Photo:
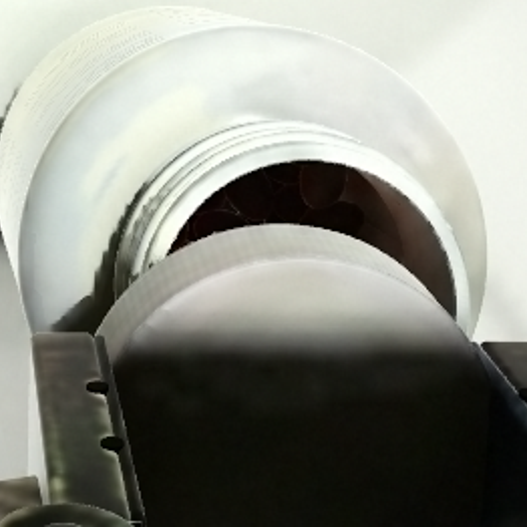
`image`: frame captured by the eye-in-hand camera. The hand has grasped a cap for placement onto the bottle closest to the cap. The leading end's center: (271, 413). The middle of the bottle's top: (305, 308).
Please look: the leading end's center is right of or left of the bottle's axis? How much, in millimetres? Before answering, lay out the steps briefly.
Leading end at (271, 413), bottle at (305, 308)
Gap along the axis ≈ 3.9 mm
Pushed straight on, it lands at (263, 402)
Its miss has a component of 40.8 px left
Scale that way ≈ 9.62 px/mm
Offset = 40.8 / 9.62 = 4.2 mm
Final answer: left, 4.2 mm
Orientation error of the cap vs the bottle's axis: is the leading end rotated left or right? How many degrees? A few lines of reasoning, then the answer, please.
Leading end at (271, 413)
10 mm back along its center line: (293, 453)
If it were straight, that would be at (295, 444)
The difference has a component of 1.1 px left
At about 10.45 px/mm, that's 1.1 / 10.45 = 0.1 mm
Its tail end leans asin(0.1 / 10) = 1° that way, so its leading end points right
Final answer: right, 1 degree
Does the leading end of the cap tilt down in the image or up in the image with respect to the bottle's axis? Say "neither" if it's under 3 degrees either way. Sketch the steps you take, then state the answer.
Leading end at (271, 413)
10 mm back along its center line: (293, 453)
If it were straight, that would be at (295, 444)
The difference has a component of 9.8 px down in the image
At about 10.25 px/mm, that's 9.8 / 10.25 = 1.0 mm
Its tail end leans asin(1.0 / 10) = 6° that way, so its leading end points up in the image
Final answer: up
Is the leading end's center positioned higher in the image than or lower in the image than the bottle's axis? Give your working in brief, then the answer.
Leading end at (271, 413), bottle at (305, 308)
Gap along the axis ≈ 3.9 mm
Pushed straight on, it lands at (263, 402)
Its miss has a component of 93.8 px down in the image
Scale that way ≈ 9.48 px/mm
Offset = 93.8 / 9.48 = 9.9 mm
Final answer: lower
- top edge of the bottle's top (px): (308, 142)
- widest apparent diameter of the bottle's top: 334 px
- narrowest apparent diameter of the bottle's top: 324 px
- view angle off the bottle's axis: 19 degrees
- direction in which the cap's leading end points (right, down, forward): [0.01, -0.16, 0.99]
